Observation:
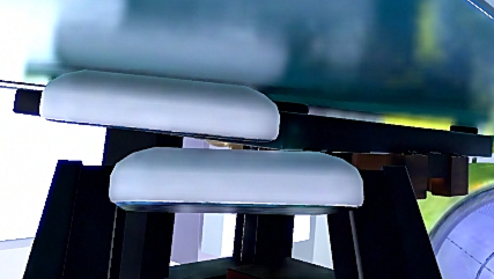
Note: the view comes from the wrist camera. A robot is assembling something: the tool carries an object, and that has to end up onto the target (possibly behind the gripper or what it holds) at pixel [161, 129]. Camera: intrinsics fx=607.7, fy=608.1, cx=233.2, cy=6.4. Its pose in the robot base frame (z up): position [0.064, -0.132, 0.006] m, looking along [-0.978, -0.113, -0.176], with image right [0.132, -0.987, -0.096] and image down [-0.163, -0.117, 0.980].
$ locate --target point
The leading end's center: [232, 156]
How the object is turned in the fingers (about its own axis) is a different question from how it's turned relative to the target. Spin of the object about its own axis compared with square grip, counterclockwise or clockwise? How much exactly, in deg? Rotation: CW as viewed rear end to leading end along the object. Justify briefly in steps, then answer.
Across its leading end, its midline runs from [133, 153] to [329, 159]
Square in the fingers, that would run from [133, 153] to [330, 158]
So it's rolled about 2° clockwise
Answer: clockwise, 2°

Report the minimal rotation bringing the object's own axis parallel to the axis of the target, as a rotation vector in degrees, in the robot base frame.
[-3, -11, 0]

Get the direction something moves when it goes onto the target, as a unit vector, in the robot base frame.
[0.00, 0.00, -1.00]

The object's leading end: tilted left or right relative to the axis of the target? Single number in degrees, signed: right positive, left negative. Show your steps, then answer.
Leading end at [232, 156]
10 mm back along its center line: [232, 206]
If it were straight, that would be at [228, 206]
The difference has a component of 3.3 px right
At about 4.89 px/mm, that's 3.3 / 4.89 = 0.7 mm
Its rear end leans asin(0.7 / 10) = 4° that way, so its leading end points left
Answer: -4

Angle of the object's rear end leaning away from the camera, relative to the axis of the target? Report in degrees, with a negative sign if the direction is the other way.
-11

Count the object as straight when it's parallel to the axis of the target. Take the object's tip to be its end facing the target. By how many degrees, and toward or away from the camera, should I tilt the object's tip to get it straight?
11 degrees, toward the camera.

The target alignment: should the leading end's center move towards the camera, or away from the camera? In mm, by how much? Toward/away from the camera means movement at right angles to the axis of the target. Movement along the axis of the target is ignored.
Unclear from this view: somewhere between 7.0 mm towards and 9.0 mm away. I'd look again from closer, or from another side.
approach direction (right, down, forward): [0.10, -0.98, 0.18]
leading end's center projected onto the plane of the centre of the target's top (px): [234, 137]
